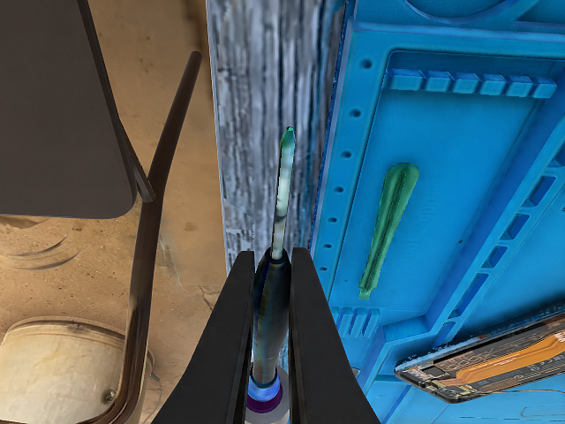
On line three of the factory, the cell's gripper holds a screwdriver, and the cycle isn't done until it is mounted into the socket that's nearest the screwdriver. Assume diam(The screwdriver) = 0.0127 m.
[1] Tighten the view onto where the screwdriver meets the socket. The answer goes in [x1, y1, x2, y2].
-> [180, 300, 300, 420]
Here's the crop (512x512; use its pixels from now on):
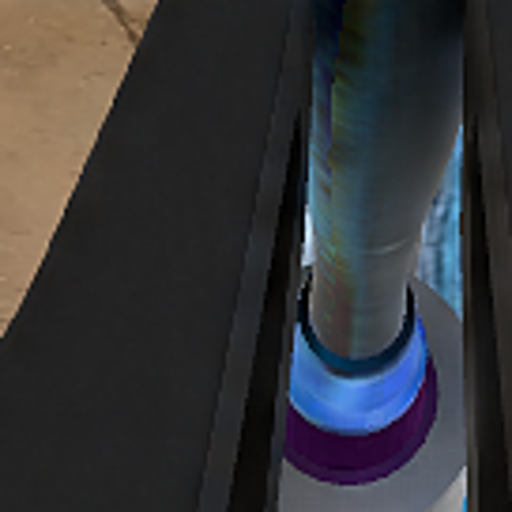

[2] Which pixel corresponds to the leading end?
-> (351, 359)

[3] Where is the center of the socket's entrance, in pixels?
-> (348, 389)

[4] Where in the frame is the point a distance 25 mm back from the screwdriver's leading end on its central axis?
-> (363, 252)

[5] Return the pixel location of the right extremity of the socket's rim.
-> (425, 398)

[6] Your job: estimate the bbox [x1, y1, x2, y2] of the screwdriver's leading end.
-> [277, 284, 425, 438]

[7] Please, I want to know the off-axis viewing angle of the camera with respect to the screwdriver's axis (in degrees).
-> 17°

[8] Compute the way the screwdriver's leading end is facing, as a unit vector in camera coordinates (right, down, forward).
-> [-0.07, 0.64, 0.77]

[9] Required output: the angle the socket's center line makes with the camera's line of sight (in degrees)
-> 21°

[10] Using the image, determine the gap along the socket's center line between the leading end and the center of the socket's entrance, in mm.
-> 7.6 mm

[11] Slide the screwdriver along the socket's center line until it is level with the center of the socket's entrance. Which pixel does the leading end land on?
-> (348, 393)

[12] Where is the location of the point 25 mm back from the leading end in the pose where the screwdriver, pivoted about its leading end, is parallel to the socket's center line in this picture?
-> (366, 227)

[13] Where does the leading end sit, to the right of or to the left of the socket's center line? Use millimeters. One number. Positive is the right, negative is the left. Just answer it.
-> 0.0

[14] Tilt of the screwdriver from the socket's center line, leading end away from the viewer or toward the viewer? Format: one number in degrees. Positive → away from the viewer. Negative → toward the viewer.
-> 4

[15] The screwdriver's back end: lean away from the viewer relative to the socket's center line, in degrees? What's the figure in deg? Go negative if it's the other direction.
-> -4

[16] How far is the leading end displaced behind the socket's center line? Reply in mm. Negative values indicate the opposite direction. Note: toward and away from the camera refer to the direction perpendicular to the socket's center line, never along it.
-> -0.3
